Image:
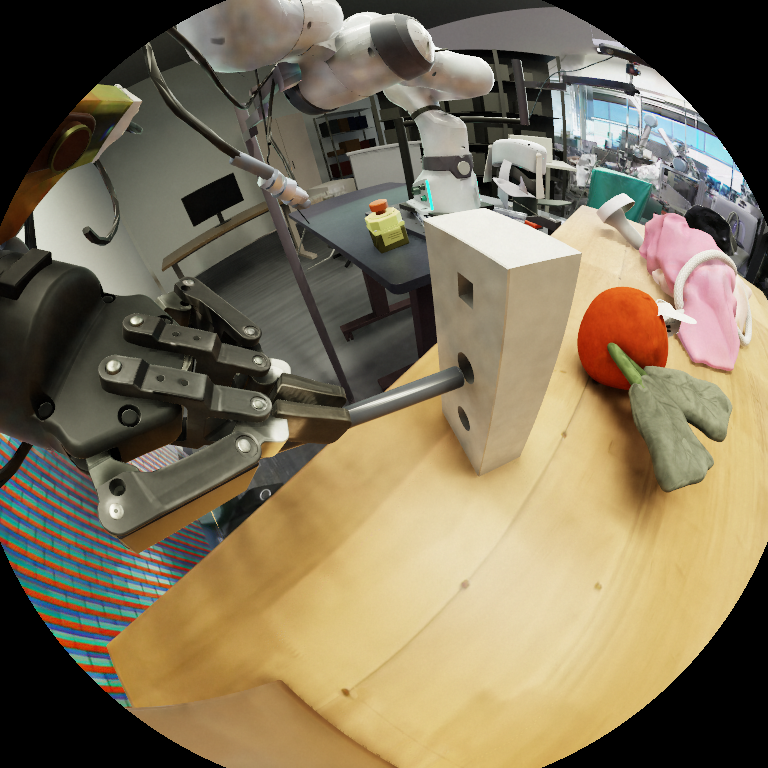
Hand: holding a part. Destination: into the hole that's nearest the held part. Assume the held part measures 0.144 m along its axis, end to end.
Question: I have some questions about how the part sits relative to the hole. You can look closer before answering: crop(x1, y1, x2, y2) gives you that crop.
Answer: crop(400, 320, 500, 420)
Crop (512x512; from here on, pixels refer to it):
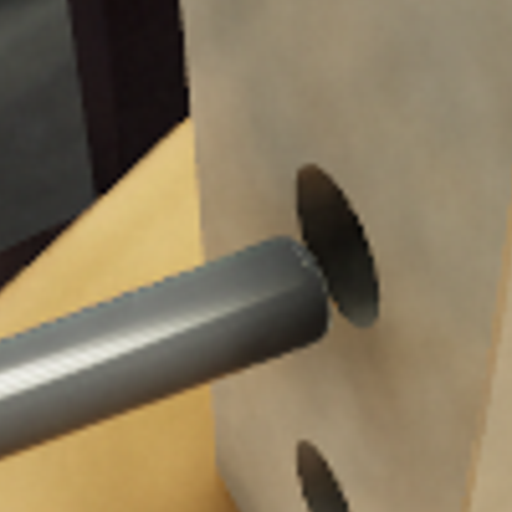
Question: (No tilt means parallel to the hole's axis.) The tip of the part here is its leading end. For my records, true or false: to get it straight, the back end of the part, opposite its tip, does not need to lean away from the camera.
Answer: True
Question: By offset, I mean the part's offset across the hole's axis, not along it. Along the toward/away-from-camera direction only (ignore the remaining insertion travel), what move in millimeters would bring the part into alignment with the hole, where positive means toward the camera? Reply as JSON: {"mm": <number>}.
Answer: {"mm": 2}
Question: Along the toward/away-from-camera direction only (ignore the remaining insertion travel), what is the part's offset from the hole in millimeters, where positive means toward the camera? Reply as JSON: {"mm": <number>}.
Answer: {"mm": -2}
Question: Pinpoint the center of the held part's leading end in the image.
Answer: (315, 282)
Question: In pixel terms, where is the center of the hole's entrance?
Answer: (336, 247)
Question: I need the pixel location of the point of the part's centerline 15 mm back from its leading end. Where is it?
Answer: (174, 335)
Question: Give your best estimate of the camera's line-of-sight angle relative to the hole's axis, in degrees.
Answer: 70
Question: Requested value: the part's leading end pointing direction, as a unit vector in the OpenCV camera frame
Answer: [0.94, -0.35, -0.03]
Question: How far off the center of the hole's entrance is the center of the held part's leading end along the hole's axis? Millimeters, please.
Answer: 2 mm
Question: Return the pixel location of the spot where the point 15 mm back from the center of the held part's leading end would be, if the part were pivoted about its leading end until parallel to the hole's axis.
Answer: (177, 335)
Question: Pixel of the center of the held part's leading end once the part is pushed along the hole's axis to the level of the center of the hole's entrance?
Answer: (337, 273)
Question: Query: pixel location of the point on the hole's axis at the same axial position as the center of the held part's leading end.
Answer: (313, 255)
